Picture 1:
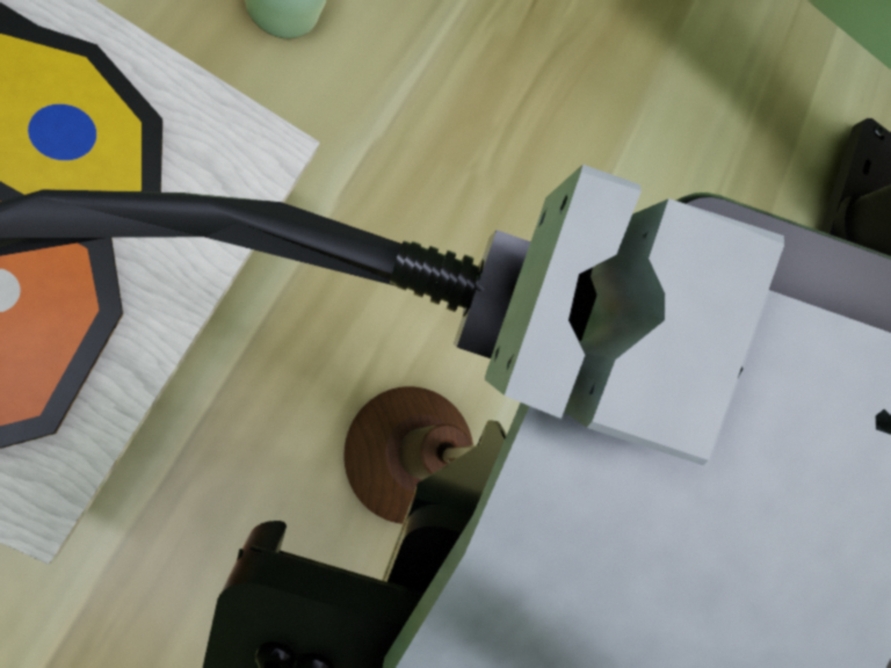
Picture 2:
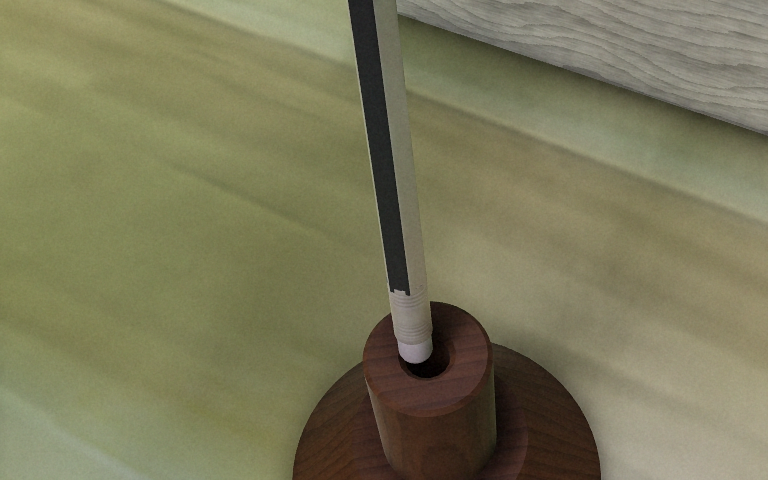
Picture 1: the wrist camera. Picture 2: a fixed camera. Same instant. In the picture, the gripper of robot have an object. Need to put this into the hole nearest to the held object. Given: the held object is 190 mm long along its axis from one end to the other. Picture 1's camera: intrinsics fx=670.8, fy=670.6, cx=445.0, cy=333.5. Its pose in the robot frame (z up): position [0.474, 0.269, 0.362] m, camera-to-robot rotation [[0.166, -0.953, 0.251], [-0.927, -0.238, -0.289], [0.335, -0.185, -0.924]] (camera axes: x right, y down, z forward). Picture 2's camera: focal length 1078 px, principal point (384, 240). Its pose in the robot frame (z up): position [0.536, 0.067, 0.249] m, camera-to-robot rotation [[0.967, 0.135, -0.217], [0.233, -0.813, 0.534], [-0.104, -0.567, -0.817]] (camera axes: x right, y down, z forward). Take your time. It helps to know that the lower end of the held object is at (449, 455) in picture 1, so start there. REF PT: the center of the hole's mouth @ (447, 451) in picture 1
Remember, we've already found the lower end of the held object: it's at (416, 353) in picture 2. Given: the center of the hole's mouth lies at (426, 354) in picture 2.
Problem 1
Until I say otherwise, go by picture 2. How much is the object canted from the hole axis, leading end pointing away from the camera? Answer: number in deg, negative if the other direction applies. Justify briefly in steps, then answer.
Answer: If it were straight, the object would be seen about 29° from end-on
It's seen about 42° from end-on
Its tail end leans 42 - 29 = 13° farther from the camera, so its leading end points closer to the camera
Final answer: -13
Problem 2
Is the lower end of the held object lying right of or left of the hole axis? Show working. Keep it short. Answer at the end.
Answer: Leading end at (416, 353), hole at (426, 354)
Gap along the axis ≈ 1.6 mm
Pushed straight in, it lands at (416, 356)
Its miss has a component of 10.2 px left
Scale that way ≈ 5.05 px/mm
Offset = 10.2 / 5.05 = 2.0 mm
Final answer: left
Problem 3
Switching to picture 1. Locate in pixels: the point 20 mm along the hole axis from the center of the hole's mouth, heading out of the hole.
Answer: (462, 450)
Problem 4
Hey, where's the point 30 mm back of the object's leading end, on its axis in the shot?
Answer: (458, 455)
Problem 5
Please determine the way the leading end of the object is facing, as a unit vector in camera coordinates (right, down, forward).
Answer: [-0.12, 0.18, 0.98]
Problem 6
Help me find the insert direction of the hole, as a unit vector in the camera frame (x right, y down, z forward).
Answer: [-0.33, 0.19, 0.92]
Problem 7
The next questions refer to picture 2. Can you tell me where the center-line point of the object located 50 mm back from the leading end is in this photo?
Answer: (390, 152)
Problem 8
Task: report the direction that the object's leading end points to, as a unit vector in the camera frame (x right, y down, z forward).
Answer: [0.11, 0.74, 0.67]
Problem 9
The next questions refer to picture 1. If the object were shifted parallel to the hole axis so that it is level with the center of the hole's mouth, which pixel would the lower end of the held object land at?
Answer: (448, 455)
